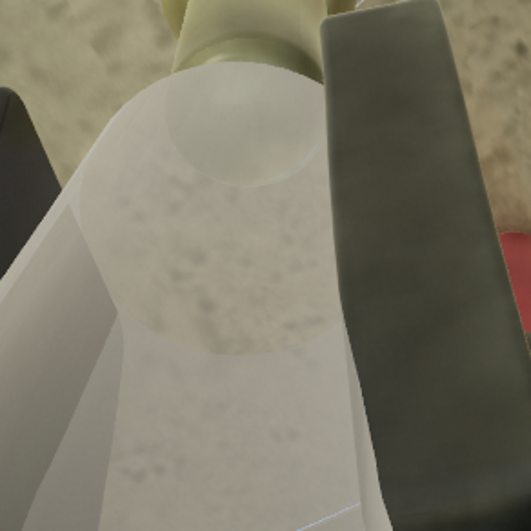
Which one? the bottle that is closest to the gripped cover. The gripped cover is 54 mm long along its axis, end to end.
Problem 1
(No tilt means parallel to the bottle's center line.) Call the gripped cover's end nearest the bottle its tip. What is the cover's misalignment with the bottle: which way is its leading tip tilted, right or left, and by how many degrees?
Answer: Right, 4 degrees

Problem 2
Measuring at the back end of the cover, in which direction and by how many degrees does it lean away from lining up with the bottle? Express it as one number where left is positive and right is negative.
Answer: +4°

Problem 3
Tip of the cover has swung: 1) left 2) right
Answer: 2

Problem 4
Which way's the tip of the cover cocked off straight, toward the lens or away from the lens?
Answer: Away

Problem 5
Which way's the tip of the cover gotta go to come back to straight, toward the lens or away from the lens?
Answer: Toward

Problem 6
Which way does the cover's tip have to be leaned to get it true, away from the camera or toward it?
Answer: Toward

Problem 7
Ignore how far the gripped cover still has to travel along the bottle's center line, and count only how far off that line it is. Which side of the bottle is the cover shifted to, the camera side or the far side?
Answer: The far side, 3.7 mm.
